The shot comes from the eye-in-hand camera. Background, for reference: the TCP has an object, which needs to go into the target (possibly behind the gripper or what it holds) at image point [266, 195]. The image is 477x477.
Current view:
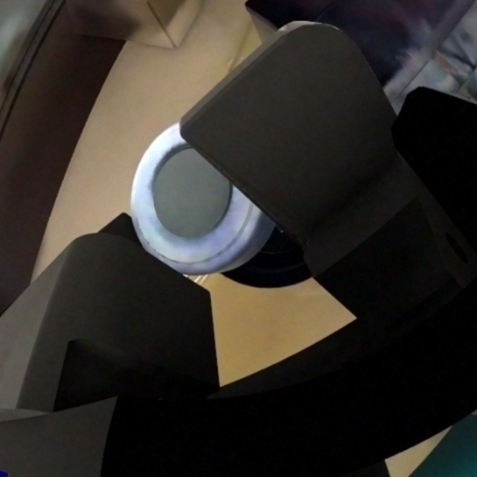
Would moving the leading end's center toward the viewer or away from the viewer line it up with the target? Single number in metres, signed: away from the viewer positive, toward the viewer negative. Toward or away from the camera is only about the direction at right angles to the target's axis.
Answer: -0.0206
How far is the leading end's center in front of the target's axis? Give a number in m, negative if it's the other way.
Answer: -0.0206
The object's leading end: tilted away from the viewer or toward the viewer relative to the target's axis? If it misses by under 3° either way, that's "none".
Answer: Toward
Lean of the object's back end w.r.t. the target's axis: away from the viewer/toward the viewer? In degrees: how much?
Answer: 9° away
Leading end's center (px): [208, 197]
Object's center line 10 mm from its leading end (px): [194, 193]
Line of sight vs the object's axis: 31°
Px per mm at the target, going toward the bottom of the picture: 2.5
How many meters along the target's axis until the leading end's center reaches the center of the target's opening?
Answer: Can't tell exactly when looking along the axis: roughly 0.0000 to 0.0120 m. A look from the side would help.
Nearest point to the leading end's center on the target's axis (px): [263, 194]
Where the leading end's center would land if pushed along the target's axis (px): [213, 199]
